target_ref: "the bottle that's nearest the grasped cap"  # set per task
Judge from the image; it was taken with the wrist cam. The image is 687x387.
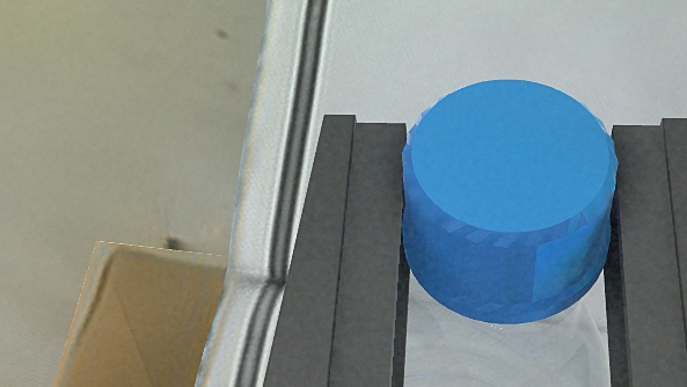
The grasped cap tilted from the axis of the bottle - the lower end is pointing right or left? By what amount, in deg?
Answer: 7° right

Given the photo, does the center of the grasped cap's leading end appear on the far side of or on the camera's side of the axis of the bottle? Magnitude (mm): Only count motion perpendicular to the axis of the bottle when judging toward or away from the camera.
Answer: 1.2 mm to the far side

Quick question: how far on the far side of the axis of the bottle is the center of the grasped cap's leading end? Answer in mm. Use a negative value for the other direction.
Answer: 1.2
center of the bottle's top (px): (512, 258)
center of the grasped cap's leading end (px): (506, 234)
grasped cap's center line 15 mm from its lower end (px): (509, 176)
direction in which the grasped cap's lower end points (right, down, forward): [-0.06, 0.59, 0.80]
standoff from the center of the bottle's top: 4.3 mm
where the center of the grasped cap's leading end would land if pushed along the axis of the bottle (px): (502, 249)
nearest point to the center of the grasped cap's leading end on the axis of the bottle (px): (516, 243)
